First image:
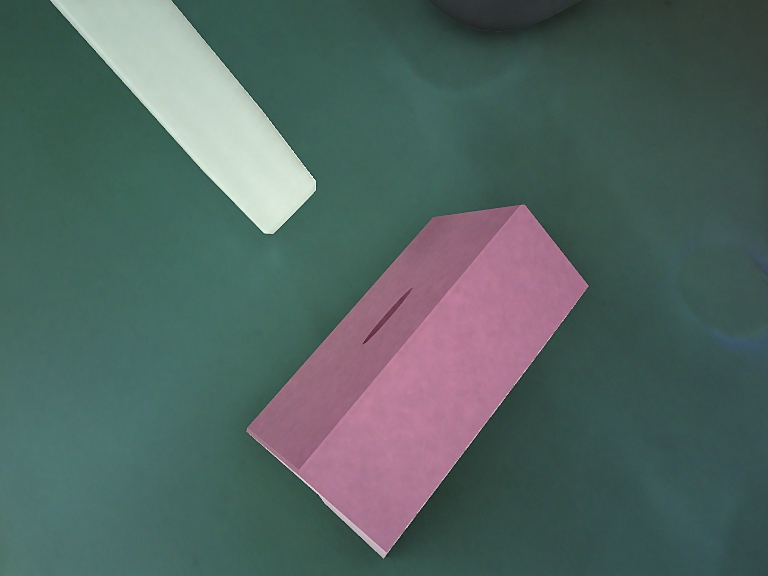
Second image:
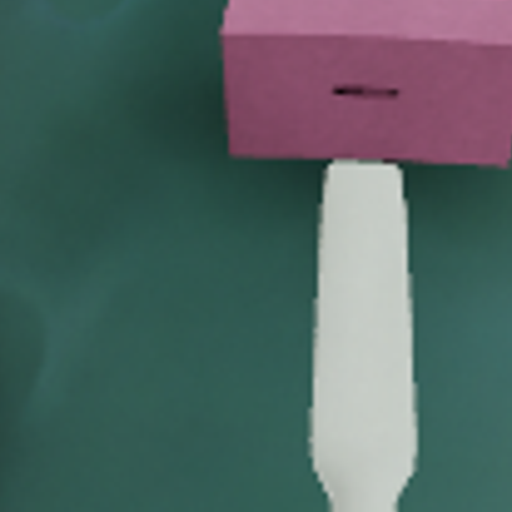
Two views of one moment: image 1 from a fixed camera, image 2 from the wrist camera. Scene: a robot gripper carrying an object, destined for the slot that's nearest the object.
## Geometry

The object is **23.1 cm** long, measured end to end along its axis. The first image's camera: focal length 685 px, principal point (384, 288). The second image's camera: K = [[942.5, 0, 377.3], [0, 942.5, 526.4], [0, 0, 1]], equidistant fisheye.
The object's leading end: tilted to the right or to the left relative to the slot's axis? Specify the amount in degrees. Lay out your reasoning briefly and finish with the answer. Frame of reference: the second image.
Leading end at (363, 163)
50 mm back along its center line: (364, 290)
If it were straight, that would be at (362, 318)
The difference has a component of 2.1 px to the right
At about 5.12 px/mm, that's 2.1 / 5.12 = 0.4 mm
Its tail end leans asin(0.4 / 50) = 0° that way
So: 0 degrees
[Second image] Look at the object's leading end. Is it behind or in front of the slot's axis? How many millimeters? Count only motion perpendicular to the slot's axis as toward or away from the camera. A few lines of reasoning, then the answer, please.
The second image: leading end at (363, 163), slot at (365, 92)
The first image: leading end at (294, 211), slot at (388, 315)
Let g be the gap along the axis, d the offset away from the second image's camera, and s the offset to the right in the second image
s ≈ -0.3 mm
In the second image it looks 17.1 mm out along the axis: 0.55 g + 0.83 d = 17.1
In the first image it looks 30.5 mm out along the axis: 0.93 g + 0.34 d - 0.11 s = 30.5
Solving: g = 33.3 mm, d = -1.5 mm
So: in front, 1.5 mm
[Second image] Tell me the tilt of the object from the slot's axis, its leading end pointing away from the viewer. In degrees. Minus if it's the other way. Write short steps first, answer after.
Leading end at (363, 163)
50 mm back along its center line: (364, 290)
If it were straight, that would be at (362, 318)
The difference has a component of 26.0 px toward the viewer
At about 3.49 px/mm, that's 26.0 / 3.49 = 7.4 mm
Its tail end leans asin(7.4 / 50) = 9° that way, so its leading end points away from the viewer
So: +9
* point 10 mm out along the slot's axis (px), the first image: (360, 286)
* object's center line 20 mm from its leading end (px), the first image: (233, 140)
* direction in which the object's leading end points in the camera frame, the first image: [0.57, 0.68, 0.46]
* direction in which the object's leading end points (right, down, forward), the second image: [-0.01, -0.78, 0.62]
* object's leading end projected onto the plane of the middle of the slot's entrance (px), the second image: (364, 87)
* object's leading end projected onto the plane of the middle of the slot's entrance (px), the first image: (391, 314)
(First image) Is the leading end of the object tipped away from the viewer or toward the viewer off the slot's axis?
away
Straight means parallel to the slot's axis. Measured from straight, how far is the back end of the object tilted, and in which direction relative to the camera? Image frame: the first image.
8°, toward the camera
